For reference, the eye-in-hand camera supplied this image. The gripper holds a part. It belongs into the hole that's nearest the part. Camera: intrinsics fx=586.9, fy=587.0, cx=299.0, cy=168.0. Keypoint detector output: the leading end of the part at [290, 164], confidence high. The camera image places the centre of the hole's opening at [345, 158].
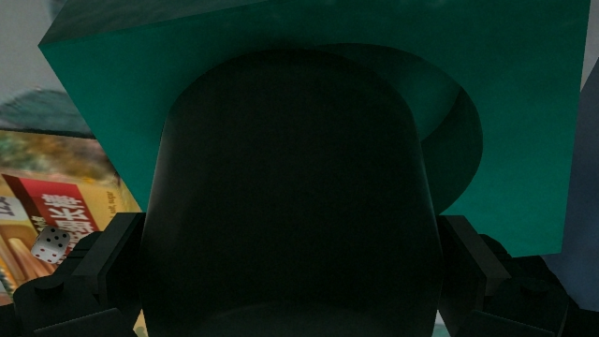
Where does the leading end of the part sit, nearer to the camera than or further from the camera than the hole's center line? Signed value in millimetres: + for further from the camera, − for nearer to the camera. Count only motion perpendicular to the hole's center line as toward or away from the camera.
-1.6
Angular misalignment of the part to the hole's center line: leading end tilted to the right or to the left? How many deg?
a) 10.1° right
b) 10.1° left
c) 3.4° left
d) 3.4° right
c
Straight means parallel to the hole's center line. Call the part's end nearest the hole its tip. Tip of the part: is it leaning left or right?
Left.
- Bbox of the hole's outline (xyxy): [212, 43, 482, 241]
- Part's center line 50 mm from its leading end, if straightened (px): [279, 311]
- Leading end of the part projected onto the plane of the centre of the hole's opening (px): [291, 152]
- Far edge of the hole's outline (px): [339, 241]
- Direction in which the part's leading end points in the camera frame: [-0.02, -0.64, 0.77]
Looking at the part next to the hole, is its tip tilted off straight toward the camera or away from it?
Its tip is tilted off away from the camera.
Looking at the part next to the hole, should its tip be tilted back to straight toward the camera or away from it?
Its tip should be tilted back toward the camera.
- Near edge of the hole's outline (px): [354, 42]
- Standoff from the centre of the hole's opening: 4.9 mm
